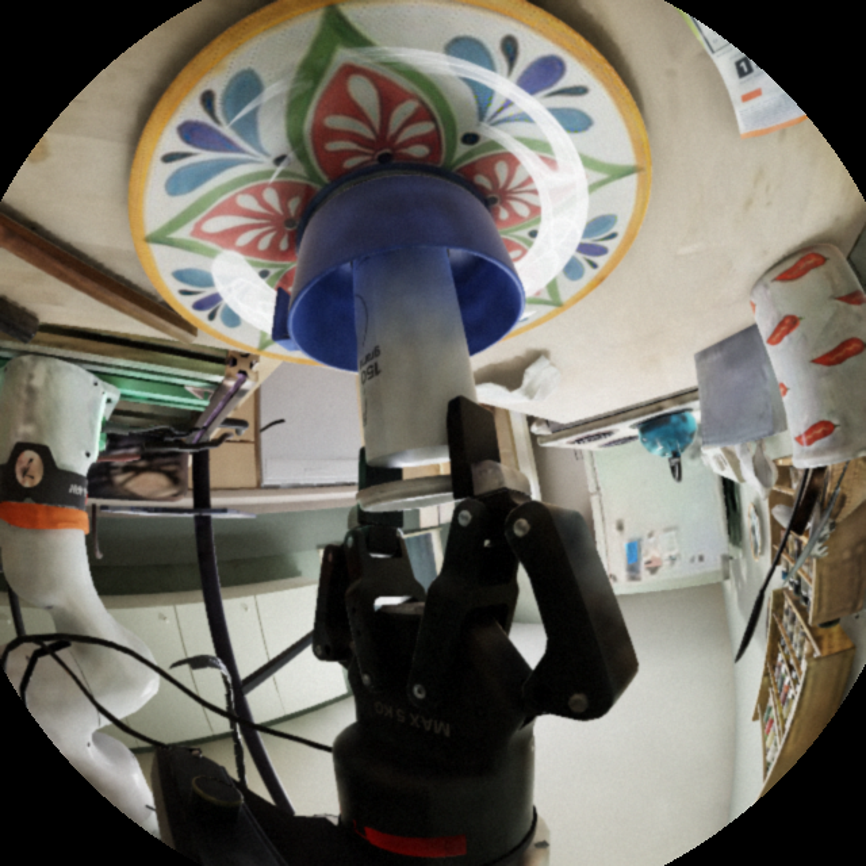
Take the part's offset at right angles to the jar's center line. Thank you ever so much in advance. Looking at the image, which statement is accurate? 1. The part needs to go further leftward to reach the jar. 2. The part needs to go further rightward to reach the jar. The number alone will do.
2
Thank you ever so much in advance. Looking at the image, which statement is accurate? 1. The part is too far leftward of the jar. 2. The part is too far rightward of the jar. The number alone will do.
1
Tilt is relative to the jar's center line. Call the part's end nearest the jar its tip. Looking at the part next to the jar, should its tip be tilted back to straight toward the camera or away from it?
Its tip should be tilted back toward the camera.
